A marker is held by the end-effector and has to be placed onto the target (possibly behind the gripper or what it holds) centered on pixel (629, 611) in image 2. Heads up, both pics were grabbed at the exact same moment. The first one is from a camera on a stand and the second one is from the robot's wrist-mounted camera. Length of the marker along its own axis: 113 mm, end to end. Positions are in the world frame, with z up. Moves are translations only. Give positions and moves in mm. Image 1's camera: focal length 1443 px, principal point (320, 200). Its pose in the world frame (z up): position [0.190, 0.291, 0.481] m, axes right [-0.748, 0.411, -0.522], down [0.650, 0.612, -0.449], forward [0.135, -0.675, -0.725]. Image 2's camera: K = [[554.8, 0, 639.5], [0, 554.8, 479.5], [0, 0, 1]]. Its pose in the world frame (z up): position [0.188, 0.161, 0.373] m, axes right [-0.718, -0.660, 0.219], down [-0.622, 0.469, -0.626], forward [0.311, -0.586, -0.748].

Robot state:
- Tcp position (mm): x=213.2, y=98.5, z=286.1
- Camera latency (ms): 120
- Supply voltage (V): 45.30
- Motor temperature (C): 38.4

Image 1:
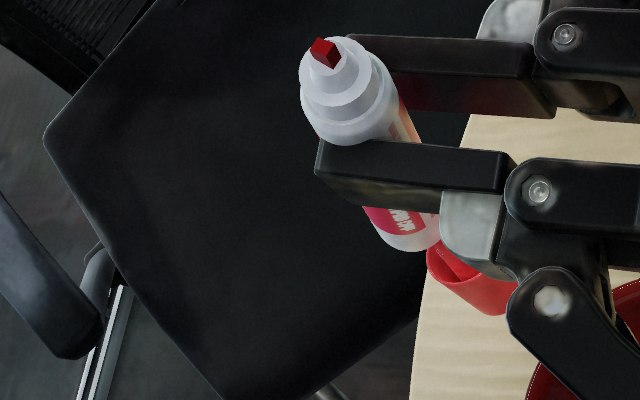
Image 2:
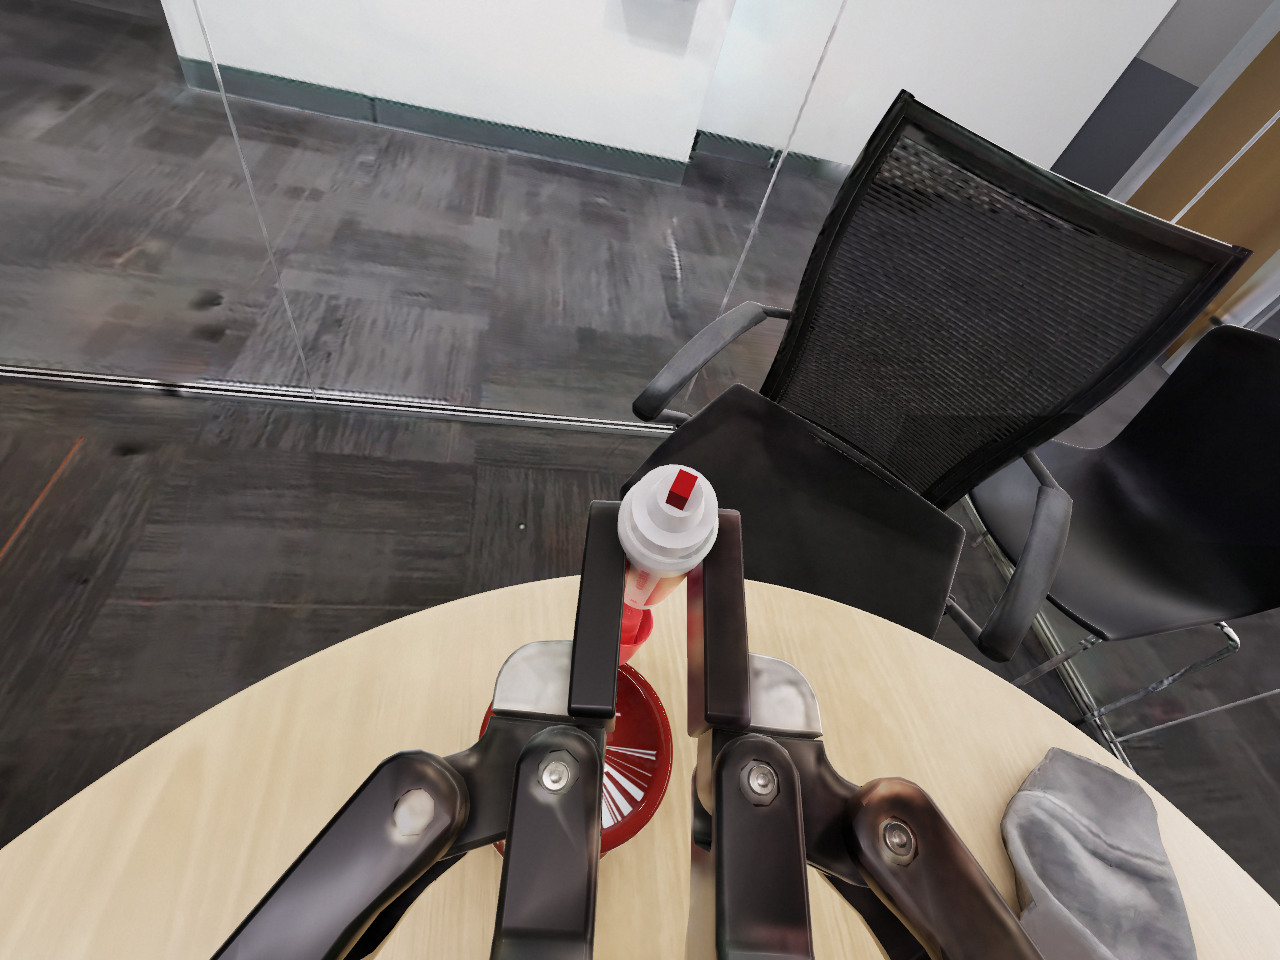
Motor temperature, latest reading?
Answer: 38.4 C
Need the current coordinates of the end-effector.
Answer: x=213.2, y=98.5, z=286.1
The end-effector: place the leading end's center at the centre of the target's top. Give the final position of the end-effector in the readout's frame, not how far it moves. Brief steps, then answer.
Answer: Now at x=213.2, y=98.5, z=286.1
Move by x=-3.1, y=8.0, z=-6.2
x: 213.2 - 3.1 = 210.1
y: 98.5 + 8.0 = 106.5
z: 286.1 - 6.2 = 279.9
Answer: x=210.1, y=106.5, z=279.9
